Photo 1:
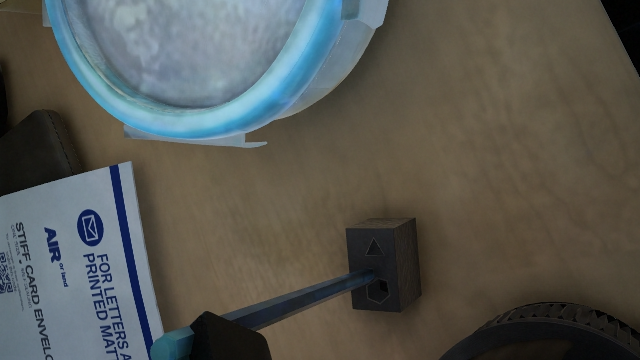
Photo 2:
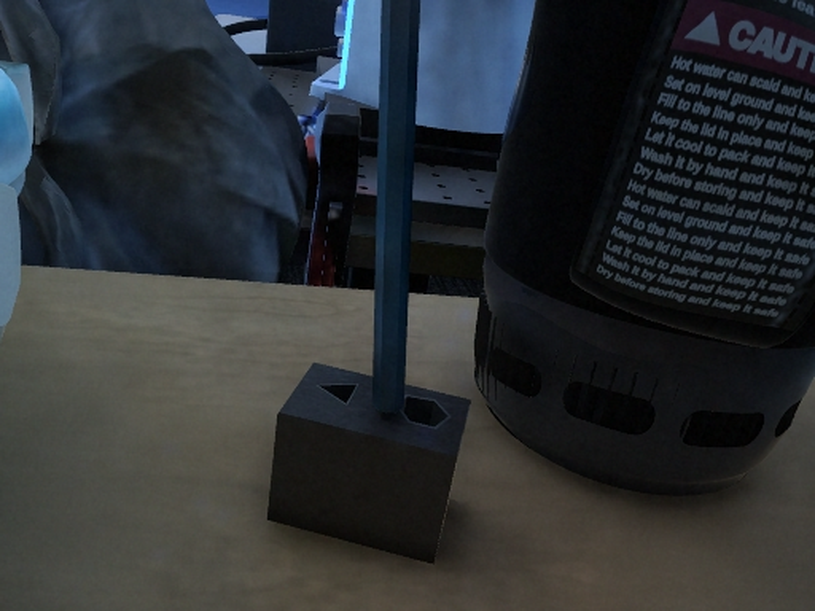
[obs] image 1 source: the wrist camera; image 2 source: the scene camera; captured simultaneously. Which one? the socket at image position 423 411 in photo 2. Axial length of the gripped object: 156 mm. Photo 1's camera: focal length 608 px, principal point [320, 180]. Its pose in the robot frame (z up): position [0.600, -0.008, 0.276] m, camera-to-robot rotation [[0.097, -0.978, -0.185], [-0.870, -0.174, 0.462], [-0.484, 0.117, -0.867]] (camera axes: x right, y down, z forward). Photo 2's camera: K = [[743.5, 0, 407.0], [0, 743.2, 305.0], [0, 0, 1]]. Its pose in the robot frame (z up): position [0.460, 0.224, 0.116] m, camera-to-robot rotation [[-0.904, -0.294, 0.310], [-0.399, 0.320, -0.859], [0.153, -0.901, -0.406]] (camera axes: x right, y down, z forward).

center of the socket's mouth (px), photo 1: [378, 290]
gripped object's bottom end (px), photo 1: [368, 275]
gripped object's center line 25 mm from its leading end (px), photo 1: [350, 281]
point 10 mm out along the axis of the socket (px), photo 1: [369, 297]
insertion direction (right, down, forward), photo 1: [0.48, -0.12, 0.87]
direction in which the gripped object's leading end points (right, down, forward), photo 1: [0.37, 0.04, 0.93]
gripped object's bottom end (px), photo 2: [387, 407]
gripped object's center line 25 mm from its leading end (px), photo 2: [391, 296]
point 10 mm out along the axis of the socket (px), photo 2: [430, 372]
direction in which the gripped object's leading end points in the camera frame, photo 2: [-0.04, 0.97, 0.25]
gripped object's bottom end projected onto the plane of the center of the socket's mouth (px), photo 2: [387, 411]
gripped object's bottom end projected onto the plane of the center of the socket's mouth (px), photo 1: [369, 274]

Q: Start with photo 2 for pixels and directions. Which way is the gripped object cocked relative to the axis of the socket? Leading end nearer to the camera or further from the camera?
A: nearer

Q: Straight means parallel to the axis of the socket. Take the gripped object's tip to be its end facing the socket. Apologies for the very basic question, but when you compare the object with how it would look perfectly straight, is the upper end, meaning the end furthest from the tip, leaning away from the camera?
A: Yes

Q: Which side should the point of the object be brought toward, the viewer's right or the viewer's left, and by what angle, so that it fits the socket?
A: The viewer's left, 7.4°

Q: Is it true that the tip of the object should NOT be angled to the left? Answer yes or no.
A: no

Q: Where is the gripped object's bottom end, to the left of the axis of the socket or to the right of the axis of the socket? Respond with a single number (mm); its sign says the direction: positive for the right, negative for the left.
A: -8

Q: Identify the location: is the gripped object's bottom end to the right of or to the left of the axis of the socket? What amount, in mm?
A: 8 mm left

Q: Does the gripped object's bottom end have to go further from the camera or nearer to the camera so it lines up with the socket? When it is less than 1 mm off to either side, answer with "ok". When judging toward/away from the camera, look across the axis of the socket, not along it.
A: further
